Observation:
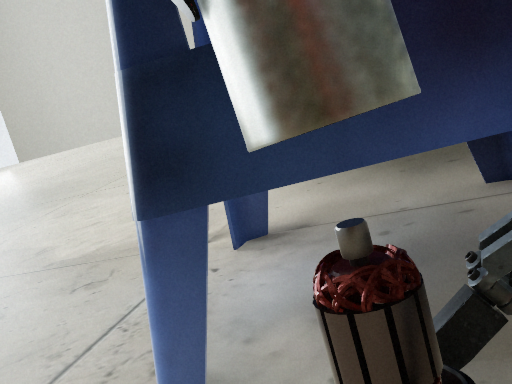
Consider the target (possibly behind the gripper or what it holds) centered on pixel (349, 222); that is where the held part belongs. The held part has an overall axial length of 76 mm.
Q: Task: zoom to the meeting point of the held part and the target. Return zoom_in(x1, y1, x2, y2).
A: zoom_in(190, 0, 480, 290)
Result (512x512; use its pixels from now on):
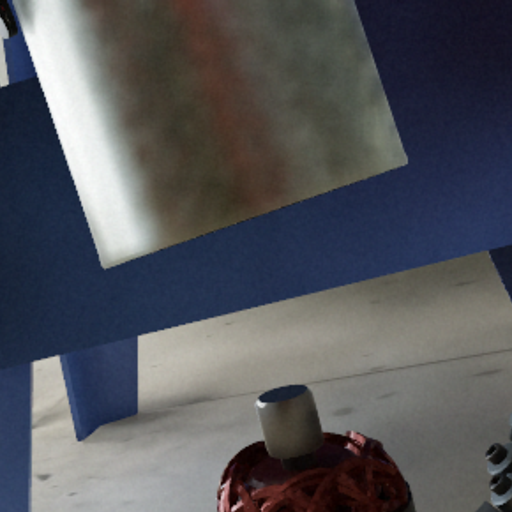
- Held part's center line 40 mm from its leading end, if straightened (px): (198,2)
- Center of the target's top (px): (282,393)
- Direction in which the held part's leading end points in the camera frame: [0.33, 0.94, 0.06]

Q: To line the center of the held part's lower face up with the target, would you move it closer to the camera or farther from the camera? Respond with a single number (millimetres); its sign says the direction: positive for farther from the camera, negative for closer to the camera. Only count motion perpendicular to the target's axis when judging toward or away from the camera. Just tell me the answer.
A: +4.3
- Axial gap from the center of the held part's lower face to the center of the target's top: 35.7 mm
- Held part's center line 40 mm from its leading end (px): (183,11)

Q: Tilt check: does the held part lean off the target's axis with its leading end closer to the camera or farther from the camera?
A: Closer

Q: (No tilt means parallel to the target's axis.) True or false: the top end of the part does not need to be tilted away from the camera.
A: True

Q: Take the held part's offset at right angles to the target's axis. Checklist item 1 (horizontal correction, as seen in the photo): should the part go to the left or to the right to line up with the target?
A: Left

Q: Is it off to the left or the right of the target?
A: right
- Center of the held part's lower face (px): (252,218)
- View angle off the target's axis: 73.6 deg
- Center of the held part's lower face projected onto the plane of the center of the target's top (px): (297,396)

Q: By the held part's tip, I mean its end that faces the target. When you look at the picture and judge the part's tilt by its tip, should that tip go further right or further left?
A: The tip should go further left.

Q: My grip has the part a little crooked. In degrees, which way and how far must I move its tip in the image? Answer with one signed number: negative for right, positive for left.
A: 4.3°
